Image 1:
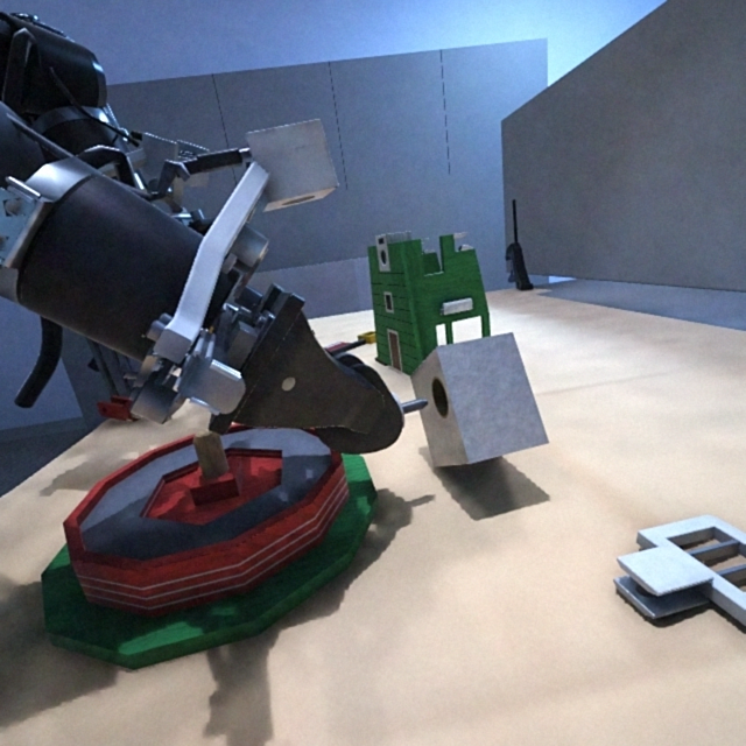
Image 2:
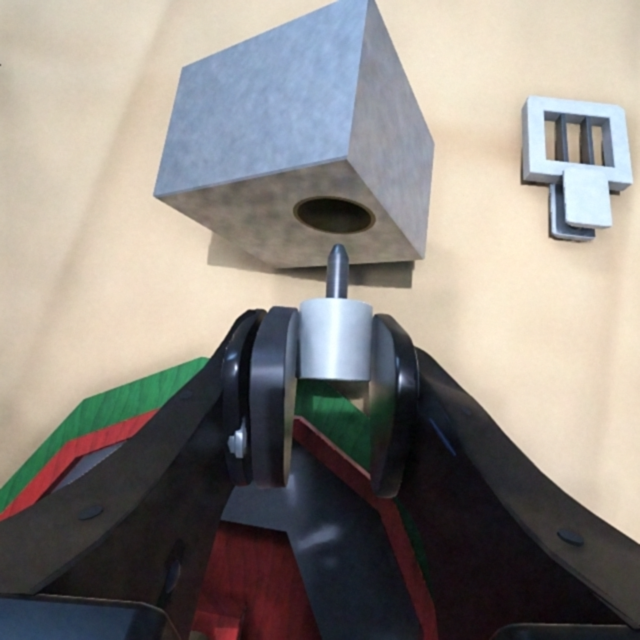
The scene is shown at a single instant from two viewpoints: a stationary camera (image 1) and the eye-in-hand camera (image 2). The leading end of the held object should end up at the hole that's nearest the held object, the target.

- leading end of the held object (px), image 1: (427, 402)
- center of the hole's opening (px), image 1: (439, 397)
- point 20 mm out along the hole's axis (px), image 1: (405, 405)
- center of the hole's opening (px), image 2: (334, 217)
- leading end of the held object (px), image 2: (338, 244)
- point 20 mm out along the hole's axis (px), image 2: (325, 284)
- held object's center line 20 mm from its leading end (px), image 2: (335, 315)
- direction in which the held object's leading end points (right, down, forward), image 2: [0.05, -0.99, 0.16]
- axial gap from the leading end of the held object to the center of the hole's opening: 8 mm
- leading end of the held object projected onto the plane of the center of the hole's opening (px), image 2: (342, 217)
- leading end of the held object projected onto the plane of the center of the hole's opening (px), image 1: (441, 398)

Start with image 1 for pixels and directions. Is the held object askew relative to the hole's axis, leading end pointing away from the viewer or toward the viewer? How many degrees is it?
3 degrees away

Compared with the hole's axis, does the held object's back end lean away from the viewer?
no

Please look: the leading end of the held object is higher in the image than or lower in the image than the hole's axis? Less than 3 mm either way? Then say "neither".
neither

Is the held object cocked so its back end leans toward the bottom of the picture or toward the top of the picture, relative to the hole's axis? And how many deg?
3 degrees down

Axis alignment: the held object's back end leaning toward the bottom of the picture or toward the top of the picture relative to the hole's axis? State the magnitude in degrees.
3 degrees down

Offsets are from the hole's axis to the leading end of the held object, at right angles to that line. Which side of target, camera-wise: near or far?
Near.

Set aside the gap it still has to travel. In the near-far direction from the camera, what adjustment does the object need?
Move it farther from the camera.
